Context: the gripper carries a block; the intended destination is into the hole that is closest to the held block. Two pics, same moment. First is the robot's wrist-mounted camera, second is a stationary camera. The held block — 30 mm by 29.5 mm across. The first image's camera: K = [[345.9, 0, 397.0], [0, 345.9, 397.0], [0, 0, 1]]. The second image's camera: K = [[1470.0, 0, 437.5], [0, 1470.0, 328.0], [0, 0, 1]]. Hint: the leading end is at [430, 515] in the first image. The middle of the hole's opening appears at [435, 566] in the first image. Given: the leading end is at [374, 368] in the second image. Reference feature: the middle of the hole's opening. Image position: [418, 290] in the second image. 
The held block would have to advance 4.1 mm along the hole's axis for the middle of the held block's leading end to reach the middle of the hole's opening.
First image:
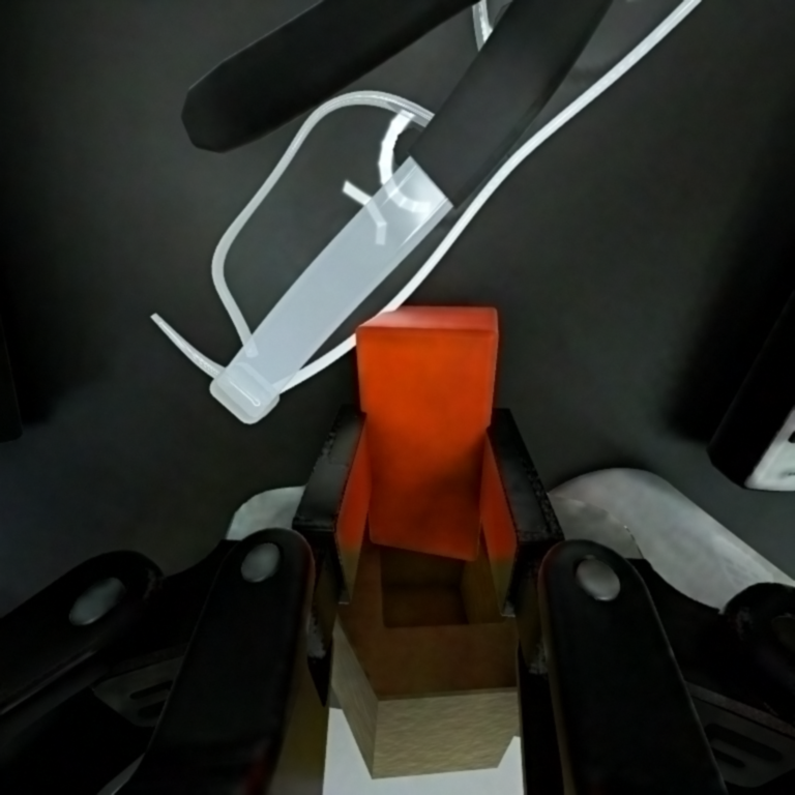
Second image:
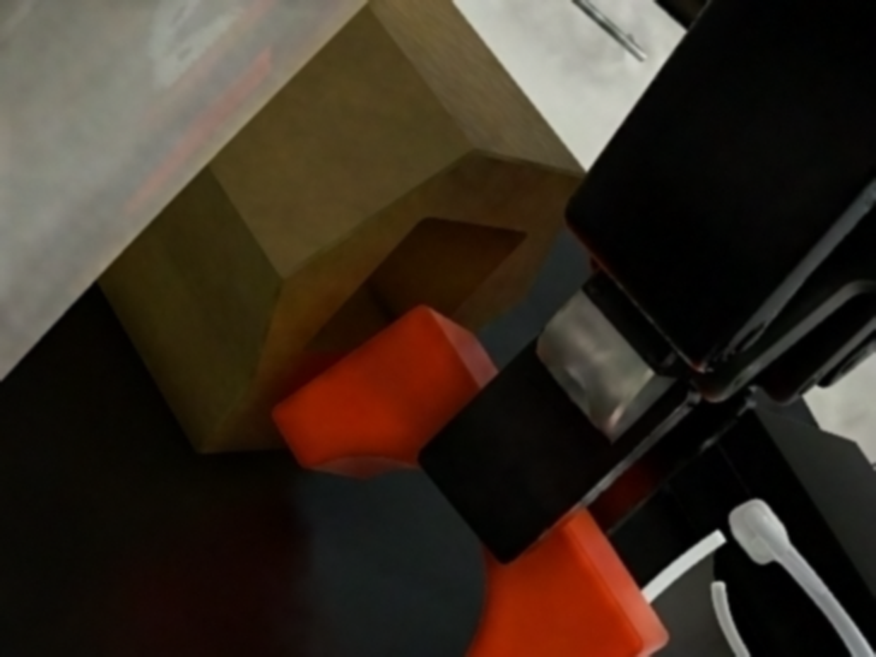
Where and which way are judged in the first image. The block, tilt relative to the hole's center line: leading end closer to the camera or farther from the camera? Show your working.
If it were straight, the block would be seen about 44° from end-on
It's seen about 48° from end-on
Its back end leans 48 - 44 = 4° farther from the camera, so its leading end points closer to the camera
Answer: closer
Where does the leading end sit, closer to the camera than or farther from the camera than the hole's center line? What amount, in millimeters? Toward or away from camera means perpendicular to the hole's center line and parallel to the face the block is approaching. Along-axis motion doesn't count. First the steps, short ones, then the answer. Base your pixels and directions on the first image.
The first image: leading end at [430, 515], hole at [435, 566]
The second image: leading end at [374, 368], hole at [418, 290]
Let g be the gap along the axis, d the offset away from the first image's camera, and s the offset to the right in the first image
s ≈ -3.9 mm
In the first image it looks 13.5 mm out along the axis: 0.61 g + 0.79 d + 0.02 s = 13.5
In the second image it looks 6.3 mm out along the axis: 0.91 g + 0.07 d - 0.41 s = 6.3
Solving: g = 4.1 mm, d = 14.0 mm
Answer: 14.0 mm farther
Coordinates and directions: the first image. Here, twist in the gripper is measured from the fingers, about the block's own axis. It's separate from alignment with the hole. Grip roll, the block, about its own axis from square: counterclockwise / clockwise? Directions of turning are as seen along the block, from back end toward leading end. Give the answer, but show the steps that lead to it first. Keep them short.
Across its leading end, its midline runs from [384, 508] to [479, 523]
Square in the fingers, that would run from [382, 514] to [478, 517]
So it's rolled about 10° clockwise
Answer: clockwise
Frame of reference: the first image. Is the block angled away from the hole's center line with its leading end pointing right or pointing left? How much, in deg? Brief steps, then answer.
Leading end at [430, 515]
50 mm back along its center line: [432, 360]
If it were straight, that would be at [452, 365]
The difference has a component of 20.8 px left
At about 4.09 px/mm, that's 20.8 / 4.09 = 5.1 mm
Its back end leans asin(5.1 / 50) = 6° that way, so its leading end points right
Answer: 6° right
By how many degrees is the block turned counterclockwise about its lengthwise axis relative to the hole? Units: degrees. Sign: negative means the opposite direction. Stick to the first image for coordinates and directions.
-19
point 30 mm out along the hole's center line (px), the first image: [450, 483]
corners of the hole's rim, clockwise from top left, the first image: [378, 523], [473, 522], [508, 622], [383, 628]
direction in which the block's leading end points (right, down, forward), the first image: [0.02, 0.92, 0.40]
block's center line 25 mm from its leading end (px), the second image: [453, 497]
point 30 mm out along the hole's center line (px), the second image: [520, 437]
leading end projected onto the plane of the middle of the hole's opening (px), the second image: [361, 349]
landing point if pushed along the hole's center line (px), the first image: [428, 525]
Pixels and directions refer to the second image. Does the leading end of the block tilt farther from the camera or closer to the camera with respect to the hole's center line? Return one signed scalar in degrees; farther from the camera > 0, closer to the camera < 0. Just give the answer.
-6
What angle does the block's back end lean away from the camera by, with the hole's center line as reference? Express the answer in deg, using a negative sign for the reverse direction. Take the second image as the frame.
6
